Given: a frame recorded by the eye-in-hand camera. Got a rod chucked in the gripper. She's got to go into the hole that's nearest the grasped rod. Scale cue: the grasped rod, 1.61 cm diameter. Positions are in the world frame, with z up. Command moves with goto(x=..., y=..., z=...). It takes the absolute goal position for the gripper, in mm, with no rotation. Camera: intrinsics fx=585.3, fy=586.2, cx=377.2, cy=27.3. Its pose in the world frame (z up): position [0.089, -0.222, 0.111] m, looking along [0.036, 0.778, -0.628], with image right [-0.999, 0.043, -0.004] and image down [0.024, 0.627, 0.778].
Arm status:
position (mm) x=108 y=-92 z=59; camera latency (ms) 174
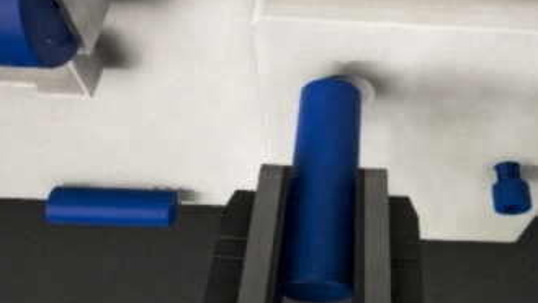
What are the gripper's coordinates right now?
x=108 y=-92 z=59

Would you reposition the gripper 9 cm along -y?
goto(x=108, y=-182, z=59)

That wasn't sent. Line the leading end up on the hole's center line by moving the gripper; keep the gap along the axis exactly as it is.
goto(x=106, y=-81, z=59)

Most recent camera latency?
174 ms
